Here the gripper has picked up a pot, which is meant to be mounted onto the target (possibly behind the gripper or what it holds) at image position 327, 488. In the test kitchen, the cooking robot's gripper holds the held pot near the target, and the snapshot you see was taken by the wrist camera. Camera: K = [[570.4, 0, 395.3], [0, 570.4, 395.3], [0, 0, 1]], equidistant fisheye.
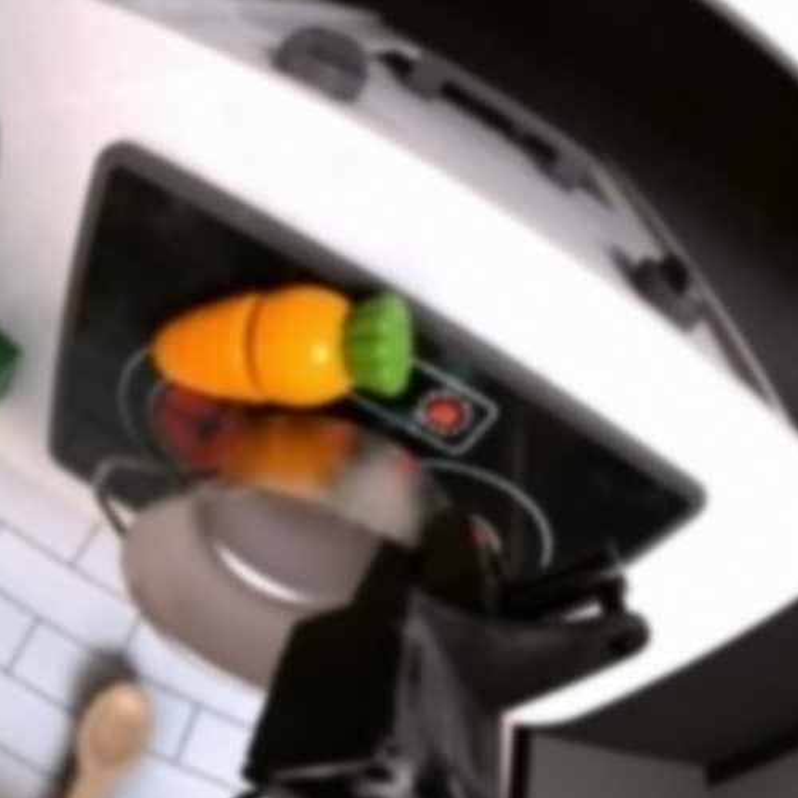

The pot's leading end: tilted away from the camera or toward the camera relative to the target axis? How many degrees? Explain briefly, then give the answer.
If it were straight, the pot would be seen about 52° from end-on
It's seen about 47° from end-on
Its rear end leans 52 - 47 = 5° toward the camera, so its leading end points away from the camera
=> away, 5 deg
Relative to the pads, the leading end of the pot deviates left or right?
right
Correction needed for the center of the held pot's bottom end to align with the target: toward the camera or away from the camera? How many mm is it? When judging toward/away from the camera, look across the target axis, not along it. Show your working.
Leading end at (320, 520), target at (327, 488)
Gap along the axis ≈ 25.3 mm
Pushed straight on, it lands at (336, 476)
Its miss has a component of 13.3 px toward the camera
Scale that way ≈ 1.56 px/mm
Offset = 13.3 / 1.56 = 8.5 mm
=> away, 8.5 mm
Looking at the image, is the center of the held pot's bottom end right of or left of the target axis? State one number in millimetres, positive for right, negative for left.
+1.8
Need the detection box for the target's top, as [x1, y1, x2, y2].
[56, 160, 695, 662]
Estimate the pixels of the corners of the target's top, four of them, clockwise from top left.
(111, 160), (695, 504), (461, 662), (56, 457)
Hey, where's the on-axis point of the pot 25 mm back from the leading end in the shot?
(305, 567)
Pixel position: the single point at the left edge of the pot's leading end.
(201, 476)
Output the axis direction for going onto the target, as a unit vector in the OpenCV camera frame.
[0.17, -0.58, 0.80]
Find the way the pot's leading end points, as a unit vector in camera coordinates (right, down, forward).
[0.13, -0.52, 0.84]
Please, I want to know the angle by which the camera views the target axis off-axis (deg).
48 deg
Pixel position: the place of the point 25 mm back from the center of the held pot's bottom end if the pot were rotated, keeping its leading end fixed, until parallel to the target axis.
(303, 570)
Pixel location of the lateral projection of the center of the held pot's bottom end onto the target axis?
(312, 531)
